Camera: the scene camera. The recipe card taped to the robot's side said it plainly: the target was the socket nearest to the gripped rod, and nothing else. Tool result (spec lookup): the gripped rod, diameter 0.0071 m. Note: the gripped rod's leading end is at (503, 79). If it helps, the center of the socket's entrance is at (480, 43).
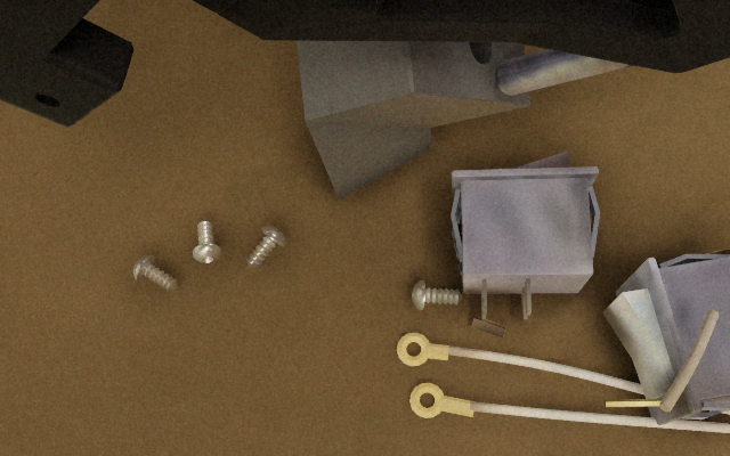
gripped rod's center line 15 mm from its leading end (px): (572, 61)
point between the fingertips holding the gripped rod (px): (716, 30)
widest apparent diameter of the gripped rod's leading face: 36 px
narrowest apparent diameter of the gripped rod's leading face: 17 px
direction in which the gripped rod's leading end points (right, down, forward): [-0.75, 0.10, 0.65]
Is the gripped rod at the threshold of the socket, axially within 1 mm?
yes
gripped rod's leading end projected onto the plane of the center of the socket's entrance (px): (501, 79)
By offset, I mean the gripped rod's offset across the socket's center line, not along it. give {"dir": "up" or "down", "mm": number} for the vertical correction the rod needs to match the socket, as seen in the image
{"dir": "up", "mm": 8.0}
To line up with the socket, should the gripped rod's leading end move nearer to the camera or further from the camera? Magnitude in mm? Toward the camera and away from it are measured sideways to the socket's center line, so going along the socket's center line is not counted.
nearer, 4.9 mm
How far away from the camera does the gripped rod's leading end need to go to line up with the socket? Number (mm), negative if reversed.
-4.9
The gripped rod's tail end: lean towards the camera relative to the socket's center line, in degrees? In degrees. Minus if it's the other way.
-1
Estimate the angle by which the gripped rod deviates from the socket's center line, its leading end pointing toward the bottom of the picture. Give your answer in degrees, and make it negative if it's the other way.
0
